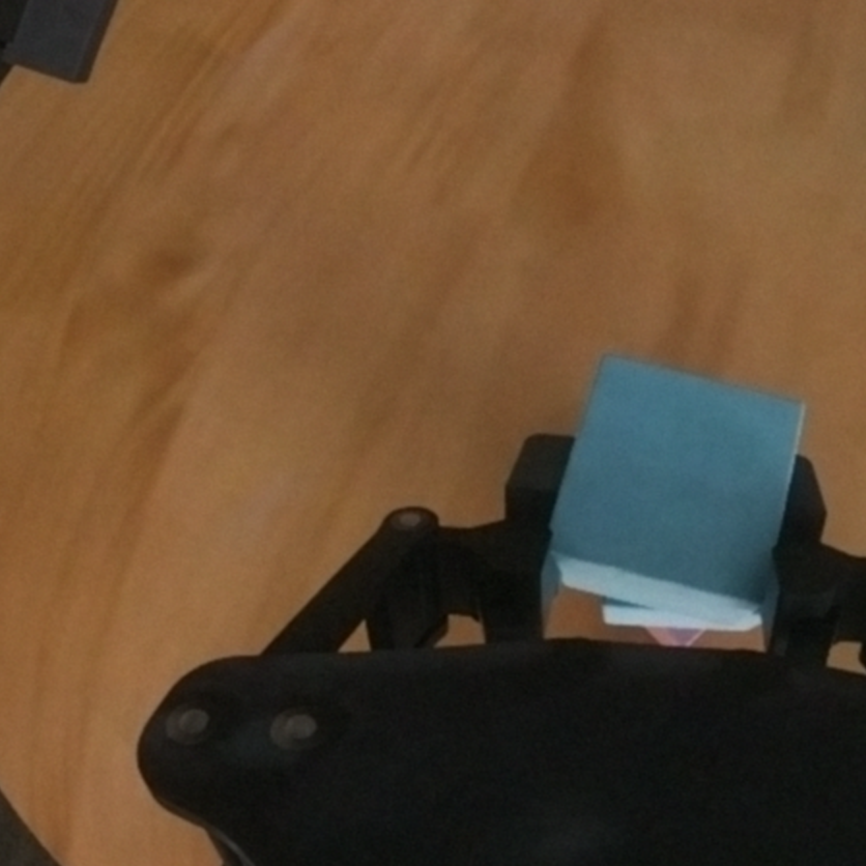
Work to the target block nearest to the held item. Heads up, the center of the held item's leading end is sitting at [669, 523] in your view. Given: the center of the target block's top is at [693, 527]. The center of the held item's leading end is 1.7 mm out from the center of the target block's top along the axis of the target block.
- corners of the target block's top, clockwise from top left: [613, 439], [779, 451], [776, 616], [601, 607]
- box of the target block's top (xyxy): [601, 439, 779, 616]
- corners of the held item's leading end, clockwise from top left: [608, 424], [771, 465], [735, 628], [562, 585]
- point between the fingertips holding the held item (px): [663, 507]
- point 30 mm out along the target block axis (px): [716, 479]
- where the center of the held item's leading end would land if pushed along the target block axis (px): [669, 526]
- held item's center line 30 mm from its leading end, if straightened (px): [686, 474]

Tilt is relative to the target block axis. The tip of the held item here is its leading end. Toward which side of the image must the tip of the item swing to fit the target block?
Left

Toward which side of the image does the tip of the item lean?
Right

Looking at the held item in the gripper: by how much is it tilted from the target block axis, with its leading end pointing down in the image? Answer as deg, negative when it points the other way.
0

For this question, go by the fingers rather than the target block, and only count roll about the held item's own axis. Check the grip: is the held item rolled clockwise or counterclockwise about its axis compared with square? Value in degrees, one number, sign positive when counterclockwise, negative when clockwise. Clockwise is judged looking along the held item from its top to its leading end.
-10

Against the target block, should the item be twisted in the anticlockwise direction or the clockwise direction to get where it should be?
anticlockwise

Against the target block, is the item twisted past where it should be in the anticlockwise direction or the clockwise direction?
clockwise
